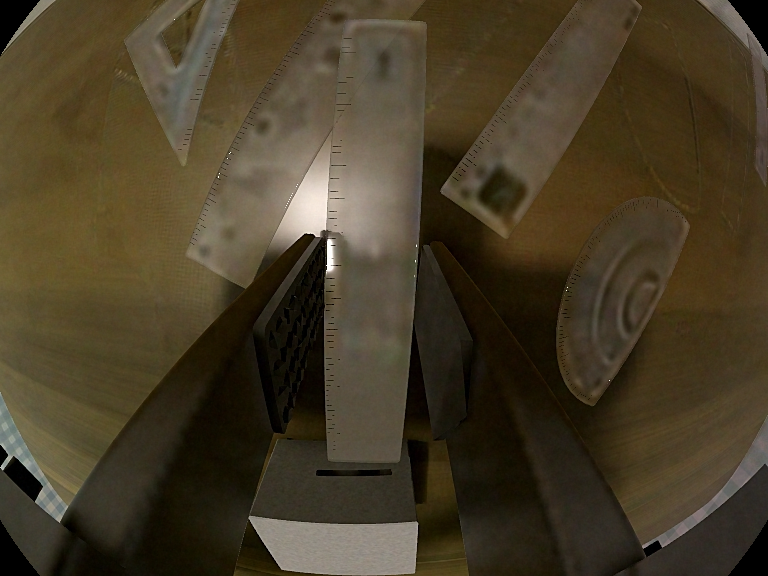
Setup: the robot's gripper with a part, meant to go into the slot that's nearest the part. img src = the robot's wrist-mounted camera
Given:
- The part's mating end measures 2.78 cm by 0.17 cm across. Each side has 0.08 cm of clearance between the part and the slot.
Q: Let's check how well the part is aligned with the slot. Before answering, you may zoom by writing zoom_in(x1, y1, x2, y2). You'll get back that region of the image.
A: zoom_in(180, 170, 540, 530)
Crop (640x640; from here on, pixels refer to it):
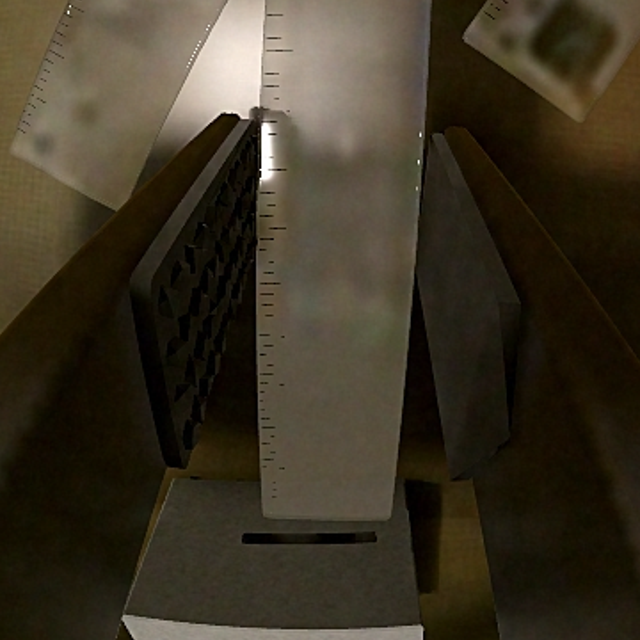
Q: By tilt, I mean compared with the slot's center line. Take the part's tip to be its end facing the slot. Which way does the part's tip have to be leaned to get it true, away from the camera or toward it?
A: Away
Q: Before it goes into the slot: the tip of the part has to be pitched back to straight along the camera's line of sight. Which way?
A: Away from the lens
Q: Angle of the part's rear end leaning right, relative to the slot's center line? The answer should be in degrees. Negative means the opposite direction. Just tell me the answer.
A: 6
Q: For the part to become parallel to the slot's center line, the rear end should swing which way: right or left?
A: Left
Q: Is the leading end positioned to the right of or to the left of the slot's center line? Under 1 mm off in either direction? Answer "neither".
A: Right
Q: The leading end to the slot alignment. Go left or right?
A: Left
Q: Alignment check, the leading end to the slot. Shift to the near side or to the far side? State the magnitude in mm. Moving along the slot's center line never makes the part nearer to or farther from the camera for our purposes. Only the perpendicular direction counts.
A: Near side, 2.6 mm
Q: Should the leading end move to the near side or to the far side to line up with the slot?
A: Near side
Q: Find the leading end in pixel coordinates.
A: (326, 519)
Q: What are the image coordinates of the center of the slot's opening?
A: (308, 539)
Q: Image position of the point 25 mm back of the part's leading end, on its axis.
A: (328, 428)
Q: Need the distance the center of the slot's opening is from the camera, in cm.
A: 12.6 cm
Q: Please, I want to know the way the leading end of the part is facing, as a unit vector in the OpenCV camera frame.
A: [-0.05, 0.98, 0.18]
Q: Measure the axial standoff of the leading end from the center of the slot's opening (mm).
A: 2.9 mm
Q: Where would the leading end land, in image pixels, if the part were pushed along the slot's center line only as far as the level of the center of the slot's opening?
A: (327, 528)
